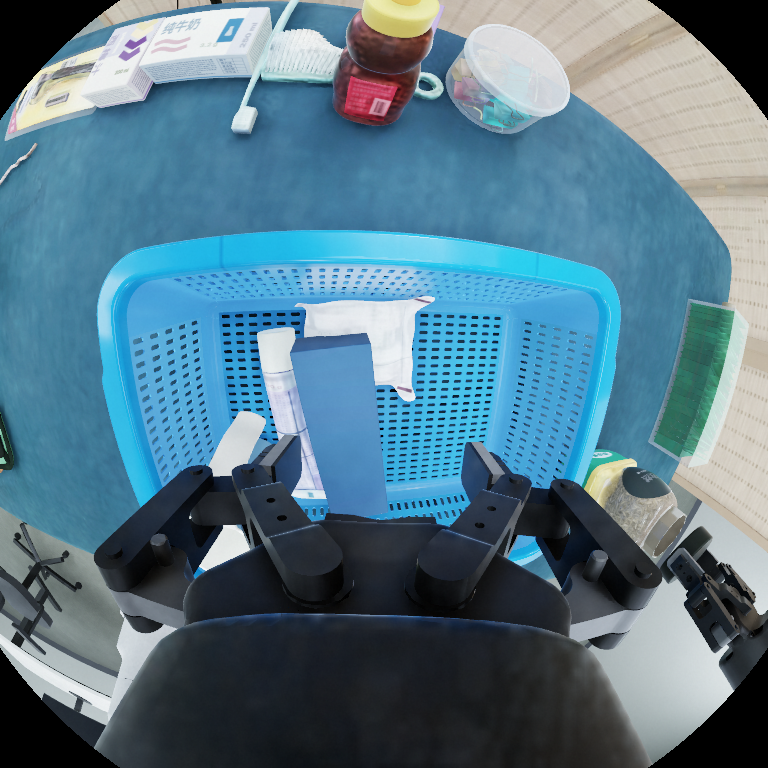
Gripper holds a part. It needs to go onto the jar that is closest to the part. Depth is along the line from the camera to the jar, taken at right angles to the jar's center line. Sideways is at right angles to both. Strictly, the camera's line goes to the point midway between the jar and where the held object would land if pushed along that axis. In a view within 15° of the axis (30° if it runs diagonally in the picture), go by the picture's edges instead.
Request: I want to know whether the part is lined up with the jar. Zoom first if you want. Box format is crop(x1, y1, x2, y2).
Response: crop(620, 490, 720, 590)
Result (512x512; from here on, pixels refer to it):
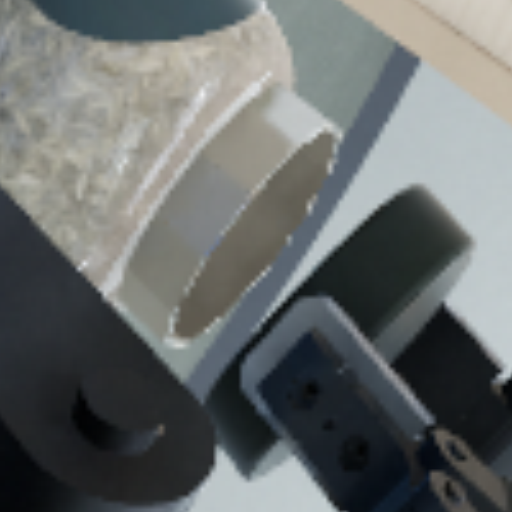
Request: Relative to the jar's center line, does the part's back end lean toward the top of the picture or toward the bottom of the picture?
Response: down
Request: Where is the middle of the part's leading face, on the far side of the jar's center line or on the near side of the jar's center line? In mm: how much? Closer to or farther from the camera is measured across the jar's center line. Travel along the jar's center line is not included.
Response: Unclear from this view: somewhere between 9.0 mm to the near side and 12.0 mm to the far side. A closer look or another angle would help.
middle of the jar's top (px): (257, 238)
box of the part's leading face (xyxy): [195, 180, 420, 416]
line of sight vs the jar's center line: 76 degrees
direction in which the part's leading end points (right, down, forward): [-0.14, -0.42, 0.90]
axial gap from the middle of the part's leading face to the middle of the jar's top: 21.0 mm
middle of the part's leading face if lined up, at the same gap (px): (322, 296)
